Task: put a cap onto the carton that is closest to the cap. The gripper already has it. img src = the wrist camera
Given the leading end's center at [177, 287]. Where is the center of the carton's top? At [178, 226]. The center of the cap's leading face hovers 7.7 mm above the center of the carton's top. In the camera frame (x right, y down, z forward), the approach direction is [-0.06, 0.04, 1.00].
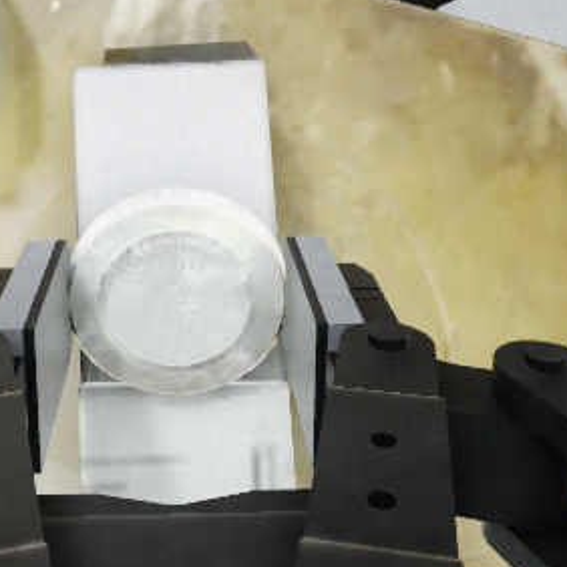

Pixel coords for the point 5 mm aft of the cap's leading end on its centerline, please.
[177, 302]
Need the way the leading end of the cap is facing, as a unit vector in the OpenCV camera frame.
[-0.03, -0.31, 0.95]
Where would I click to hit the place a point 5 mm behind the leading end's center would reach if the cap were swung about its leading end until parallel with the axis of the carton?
[178, 292]
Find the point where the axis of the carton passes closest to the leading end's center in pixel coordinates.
[179, 231]
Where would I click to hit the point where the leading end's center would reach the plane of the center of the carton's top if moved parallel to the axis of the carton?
[176, 280]
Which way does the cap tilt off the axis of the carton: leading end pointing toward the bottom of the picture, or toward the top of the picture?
up
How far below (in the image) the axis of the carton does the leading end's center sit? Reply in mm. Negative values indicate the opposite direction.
10
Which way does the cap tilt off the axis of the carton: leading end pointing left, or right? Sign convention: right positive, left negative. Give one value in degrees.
2
